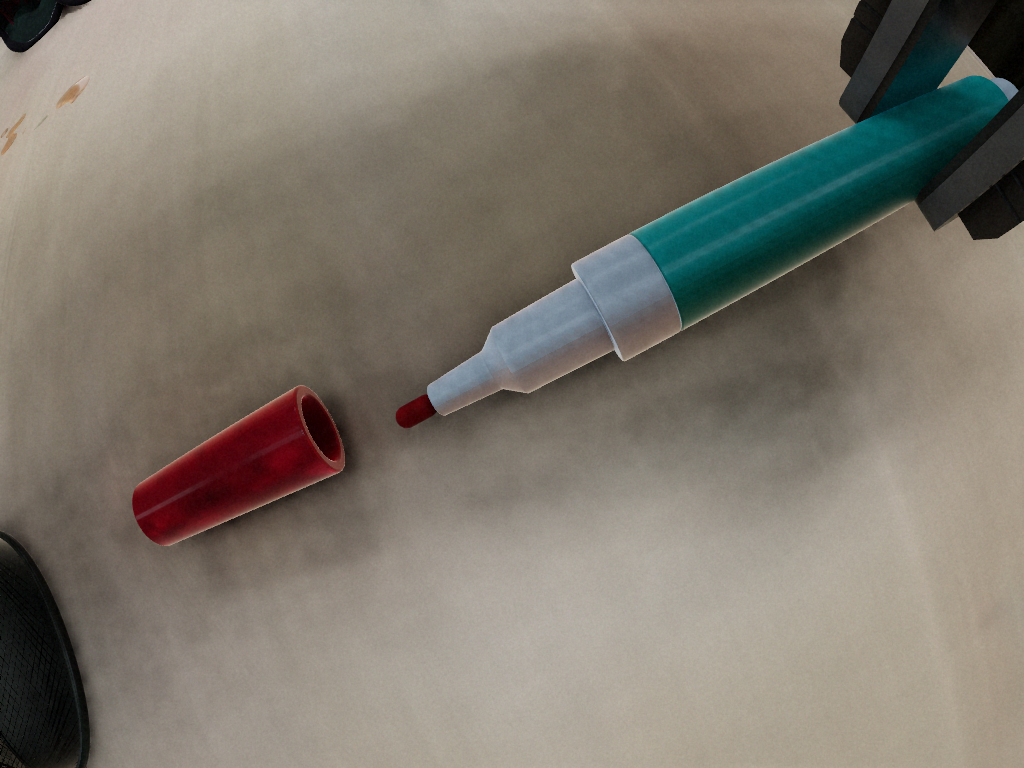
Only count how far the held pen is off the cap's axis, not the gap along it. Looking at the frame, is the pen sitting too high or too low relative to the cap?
Too low

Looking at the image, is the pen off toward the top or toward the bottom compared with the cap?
It's off toward the bottom of the image.

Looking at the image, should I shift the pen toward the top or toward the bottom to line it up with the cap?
Shift it toward the top of the image.

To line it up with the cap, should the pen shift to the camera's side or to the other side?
the other side

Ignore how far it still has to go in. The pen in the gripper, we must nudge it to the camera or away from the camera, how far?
Away from the camera, 7.6 mm.

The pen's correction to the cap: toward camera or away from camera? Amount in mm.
Away from camera, 7.6 mm.

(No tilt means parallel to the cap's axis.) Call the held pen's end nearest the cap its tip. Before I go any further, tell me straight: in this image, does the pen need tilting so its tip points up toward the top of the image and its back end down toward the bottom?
Yes

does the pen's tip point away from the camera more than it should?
yes

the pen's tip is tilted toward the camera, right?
no
